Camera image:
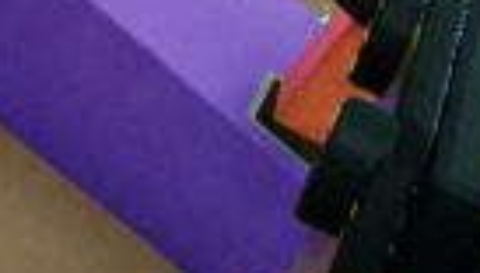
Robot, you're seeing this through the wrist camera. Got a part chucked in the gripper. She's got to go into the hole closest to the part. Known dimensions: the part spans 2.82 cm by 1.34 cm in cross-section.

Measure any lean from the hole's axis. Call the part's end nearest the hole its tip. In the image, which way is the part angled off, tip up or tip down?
Tip down

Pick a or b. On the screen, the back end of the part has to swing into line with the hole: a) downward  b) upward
a

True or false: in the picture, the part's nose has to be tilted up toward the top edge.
True

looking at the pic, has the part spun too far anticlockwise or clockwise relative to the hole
anticlockwise

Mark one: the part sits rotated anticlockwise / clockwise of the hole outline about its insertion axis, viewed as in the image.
anticlockwise

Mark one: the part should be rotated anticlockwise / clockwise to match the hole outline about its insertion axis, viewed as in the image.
clockwise
